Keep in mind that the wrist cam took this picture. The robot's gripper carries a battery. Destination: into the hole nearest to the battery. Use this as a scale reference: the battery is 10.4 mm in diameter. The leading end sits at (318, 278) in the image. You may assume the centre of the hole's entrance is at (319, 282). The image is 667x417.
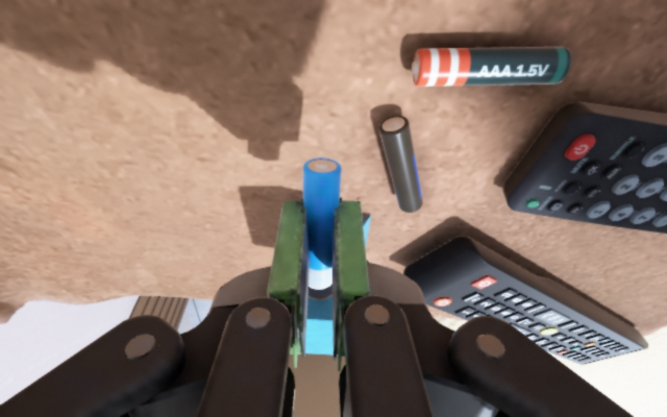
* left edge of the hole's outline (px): (301, 282)
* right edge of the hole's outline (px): (337, 281)
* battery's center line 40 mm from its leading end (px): (322, 176)
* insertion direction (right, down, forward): [-0.03, 0.66, 0.75]
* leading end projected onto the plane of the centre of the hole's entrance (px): (319, 303)
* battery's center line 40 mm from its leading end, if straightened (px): (318, 198)
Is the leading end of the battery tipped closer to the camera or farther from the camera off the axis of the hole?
closer
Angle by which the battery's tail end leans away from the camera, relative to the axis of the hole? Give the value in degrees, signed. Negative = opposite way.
14
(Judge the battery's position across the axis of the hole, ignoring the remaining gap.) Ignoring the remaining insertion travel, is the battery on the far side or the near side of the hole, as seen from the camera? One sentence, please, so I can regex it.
It is on the near side.
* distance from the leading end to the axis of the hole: 0.91 cm
